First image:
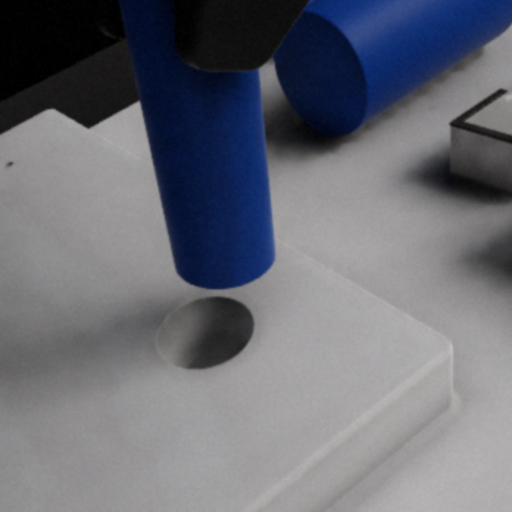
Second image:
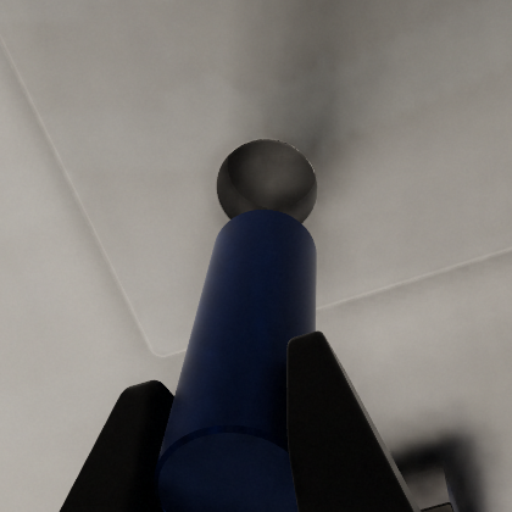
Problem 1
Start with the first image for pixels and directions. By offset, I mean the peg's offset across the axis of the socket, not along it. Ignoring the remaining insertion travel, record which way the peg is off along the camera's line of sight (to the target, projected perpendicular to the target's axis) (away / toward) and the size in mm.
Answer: Away, 1 mm
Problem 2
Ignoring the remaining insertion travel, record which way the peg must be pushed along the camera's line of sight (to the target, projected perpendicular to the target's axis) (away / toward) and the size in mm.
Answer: Toward, 1 mm
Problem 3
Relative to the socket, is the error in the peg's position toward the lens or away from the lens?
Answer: Away from the lens
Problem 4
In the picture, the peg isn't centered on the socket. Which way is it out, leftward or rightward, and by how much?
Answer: Rightward, 7 mm
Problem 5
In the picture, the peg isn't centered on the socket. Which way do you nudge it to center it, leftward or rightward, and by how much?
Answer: Leftward, 7 mm
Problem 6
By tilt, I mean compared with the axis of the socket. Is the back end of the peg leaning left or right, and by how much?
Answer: Right, 5.8°
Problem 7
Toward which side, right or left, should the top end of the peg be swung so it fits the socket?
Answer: left
